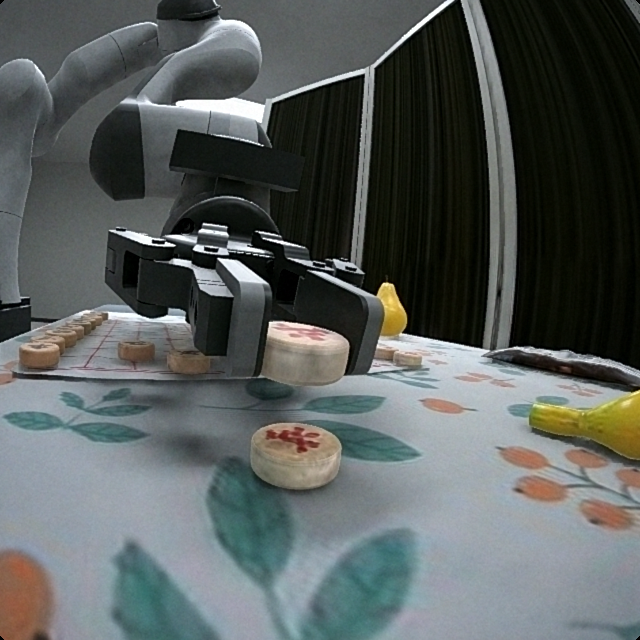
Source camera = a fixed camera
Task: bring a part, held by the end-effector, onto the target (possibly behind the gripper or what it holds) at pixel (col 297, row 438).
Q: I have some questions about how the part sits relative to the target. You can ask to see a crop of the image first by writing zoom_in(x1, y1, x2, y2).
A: zoom_in(210, 320, 400, 510)
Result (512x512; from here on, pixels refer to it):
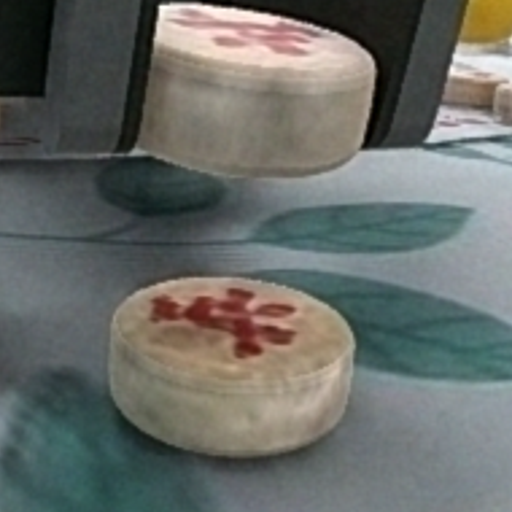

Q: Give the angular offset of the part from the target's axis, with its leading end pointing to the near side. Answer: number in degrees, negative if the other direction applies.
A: -7

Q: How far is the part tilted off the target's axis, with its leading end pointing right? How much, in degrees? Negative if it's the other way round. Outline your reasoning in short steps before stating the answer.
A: Leading end at [230, 131]
10 mm back along its center line: [246, 28]
If it were straight, that would be at [239, 26]
The difference has a component of 6.5 px right
At about 10.87 px/mm, that's 6.5 / 10.87 = 0.6 mm
Its top leans asin(0.6 / 10) = 3° that way, so its leading end points left
Final answer: -3

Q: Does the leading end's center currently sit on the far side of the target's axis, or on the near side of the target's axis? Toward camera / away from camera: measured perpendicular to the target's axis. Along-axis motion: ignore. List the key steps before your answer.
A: Leading end at [230, 131], target at [234, 319]
Gap along the axis ≈ 20.0 mm
Pushed straight on, it lands at [213, 322]
Its miss has a component of 4.5 px to the near side
Scale that way ≈ 4.22 px/mm
Offset = 4.5 / 4.22 = 1.1 mm
Final answer: near side
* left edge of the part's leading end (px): [101, 110]
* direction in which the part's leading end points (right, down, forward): [-0.16, 0.97, 0.17]
